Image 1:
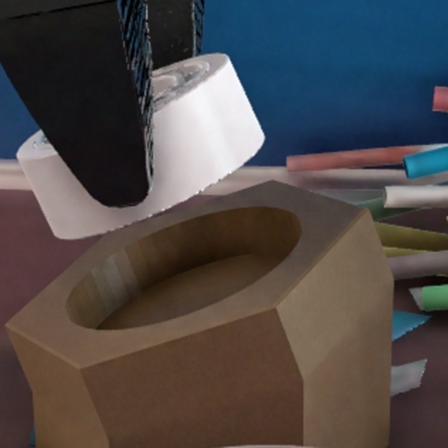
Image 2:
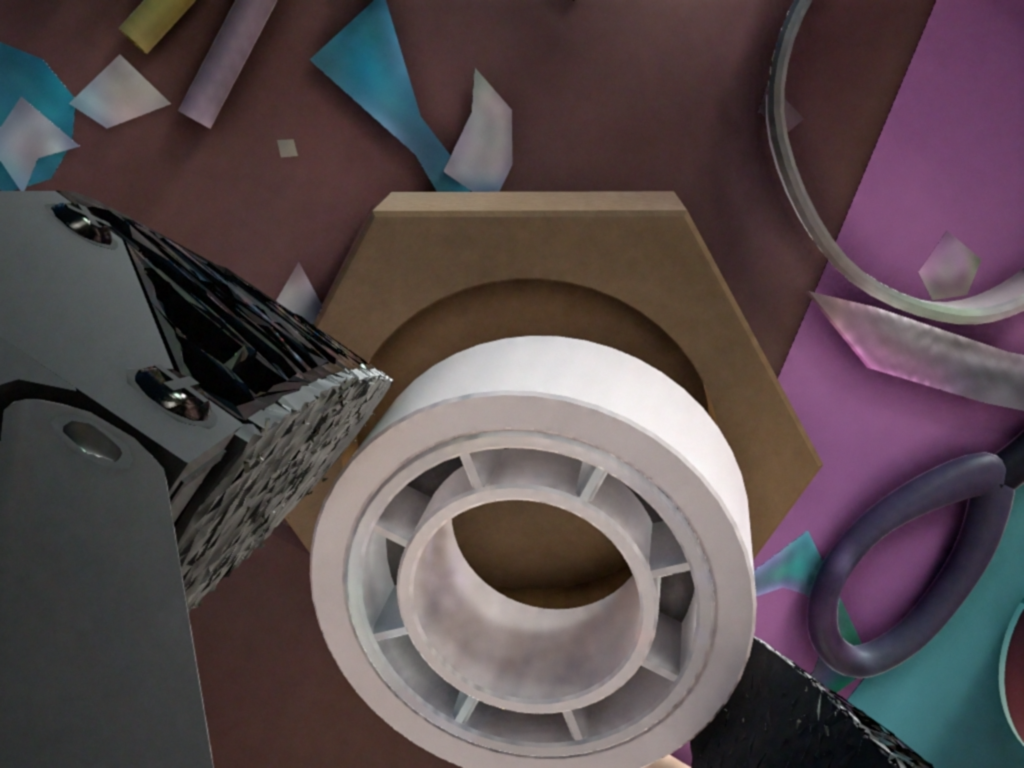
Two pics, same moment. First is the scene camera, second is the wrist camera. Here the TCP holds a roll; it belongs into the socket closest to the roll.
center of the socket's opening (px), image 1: (182, 266)
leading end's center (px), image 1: (159, 185)
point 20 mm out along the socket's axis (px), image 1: (152, 188)
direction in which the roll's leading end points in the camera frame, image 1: [0.42, 0.89, 0.20]
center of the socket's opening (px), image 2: (529, 463)
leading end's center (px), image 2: (548, 521)
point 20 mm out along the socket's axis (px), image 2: (525, 522)
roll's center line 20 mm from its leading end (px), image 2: (525, 602)
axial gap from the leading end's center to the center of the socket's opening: 21.0 mm
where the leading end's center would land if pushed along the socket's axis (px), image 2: (550, 459)
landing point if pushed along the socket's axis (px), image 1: (191, 267)
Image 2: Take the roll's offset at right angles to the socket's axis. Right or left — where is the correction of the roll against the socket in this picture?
Left
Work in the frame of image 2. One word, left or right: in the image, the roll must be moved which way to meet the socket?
left
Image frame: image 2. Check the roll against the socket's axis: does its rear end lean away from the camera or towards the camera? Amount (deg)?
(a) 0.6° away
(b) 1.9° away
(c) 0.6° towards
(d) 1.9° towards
b
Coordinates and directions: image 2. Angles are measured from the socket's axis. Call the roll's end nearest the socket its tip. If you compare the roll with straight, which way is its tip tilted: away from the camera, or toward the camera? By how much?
Toward the camera, 1.9 degrees
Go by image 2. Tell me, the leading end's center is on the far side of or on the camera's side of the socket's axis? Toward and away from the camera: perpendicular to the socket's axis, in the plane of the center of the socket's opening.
camera's side
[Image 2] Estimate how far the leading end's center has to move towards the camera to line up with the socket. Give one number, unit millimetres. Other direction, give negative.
-0.8
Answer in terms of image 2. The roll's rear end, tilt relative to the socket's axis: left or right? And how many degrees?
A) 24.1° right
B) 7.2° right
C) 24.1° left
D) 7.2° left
D
